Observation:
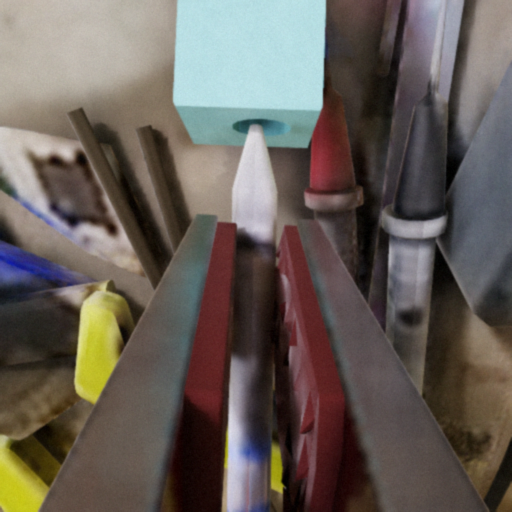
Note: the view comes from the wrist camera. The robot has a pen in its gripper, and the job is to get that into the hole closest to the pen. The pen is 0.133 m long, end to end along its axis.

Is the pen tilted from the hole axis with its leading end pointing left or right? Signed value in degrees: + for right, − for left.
-1

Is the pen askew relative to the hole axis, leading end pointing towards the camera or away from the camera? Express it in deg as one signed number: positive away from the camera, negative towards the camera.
-6

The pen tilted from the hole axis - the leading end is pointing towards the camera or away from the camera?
Towards

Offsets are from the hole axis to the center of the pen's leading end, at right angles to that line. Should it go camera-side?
No.

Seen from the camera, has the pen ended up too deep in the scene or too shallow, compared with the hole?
Too shallow

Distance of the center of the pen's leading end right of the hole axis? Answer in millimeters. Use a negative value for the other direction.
-1

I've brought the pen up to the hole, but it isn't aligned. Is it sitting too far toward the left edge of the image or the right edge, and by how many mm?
The left edge, 1 mm

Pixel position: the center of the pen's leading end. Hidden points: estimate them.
[256, 124]

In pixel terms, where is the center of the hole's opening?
[261, 127]

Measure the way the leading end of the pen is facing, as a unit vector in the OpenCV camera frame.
[0.02, -1.00, -0.06]

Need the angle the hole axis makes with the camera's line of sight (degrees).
73°

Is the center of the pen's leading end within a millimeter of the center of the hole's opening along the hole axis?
Yes

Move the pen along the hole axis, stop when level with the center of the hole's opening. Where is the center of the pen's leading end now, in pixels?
[256, 122]

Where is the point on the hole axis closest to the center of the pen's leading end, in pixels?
[261, 130]

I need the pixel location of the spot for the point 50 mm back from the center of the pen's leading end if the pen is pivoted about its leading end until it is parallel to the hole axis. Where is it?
[244, 439]
